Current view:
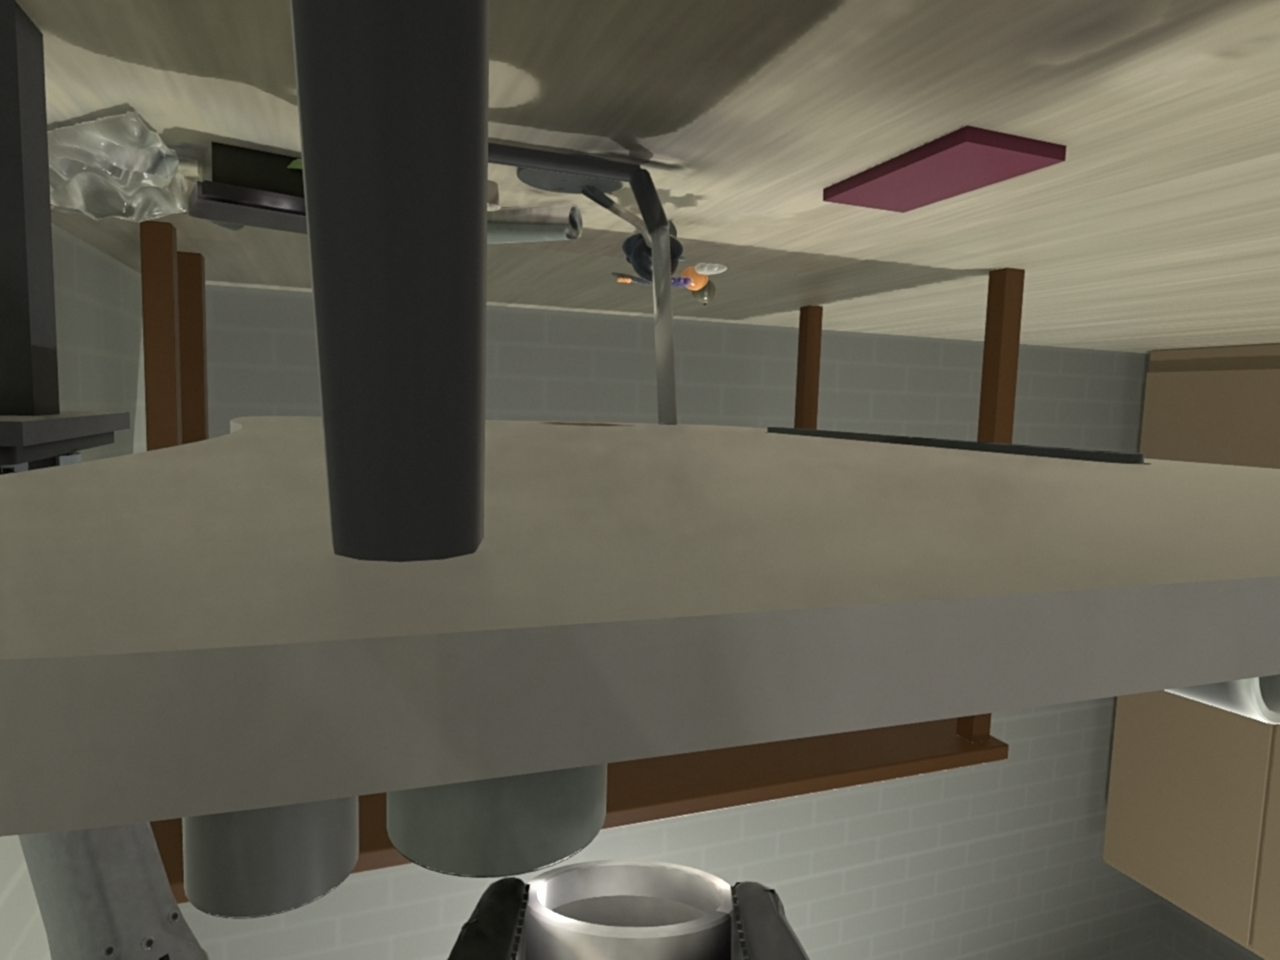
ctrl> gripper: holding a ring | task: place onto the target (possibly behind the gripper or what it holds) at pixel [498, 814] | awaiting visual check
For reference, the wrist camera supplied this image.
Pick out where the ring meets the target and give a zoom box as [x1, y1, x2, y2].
[390, 190, 1160, 960]
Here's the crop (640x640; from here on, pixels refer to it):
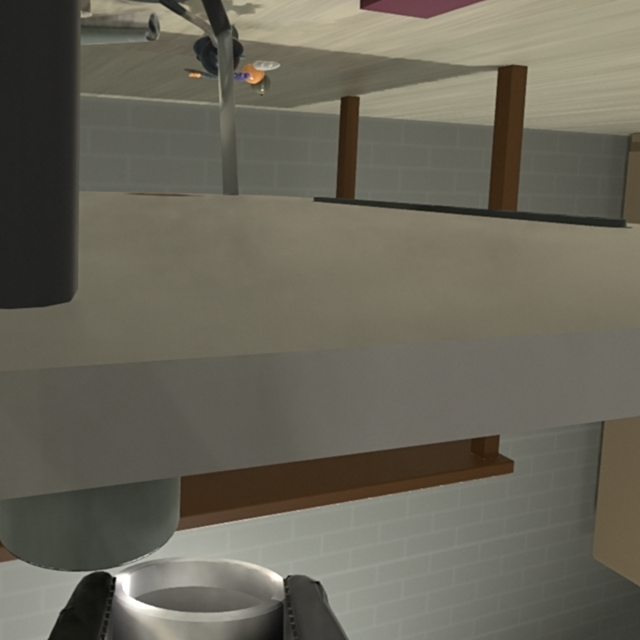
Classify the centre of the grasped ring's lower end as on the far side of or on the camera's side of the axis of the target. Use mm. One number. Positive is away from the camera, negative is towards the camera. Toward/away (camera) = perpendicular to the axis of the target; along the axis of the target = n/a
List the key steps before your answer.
Leading end at [199, 583], target at [90, 519]
Gap along the axis ≈ 7.9 mm
Pushed straight on, it lands at [201, 530]
Its miss has a component of 13.3 px towards the camera
Scale that way ≈ 3.67 px/mm
Offset = 13.3 / 3.67 = 3.6 mm
Final answer: -3.6
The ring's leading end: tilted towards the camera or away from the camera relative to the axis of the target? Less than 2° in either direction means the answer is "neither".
away
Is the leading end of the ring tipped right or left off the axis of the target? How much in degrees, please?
right, 1°
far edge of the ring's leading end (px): [193, 555]
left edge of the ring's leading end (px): [108, 583]
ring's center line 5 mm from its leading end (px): [198, 620]
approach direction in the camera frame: [0.03, -0.99, -0.10]
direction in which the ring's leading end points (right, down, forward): [0.03, -0.98, 0.18]
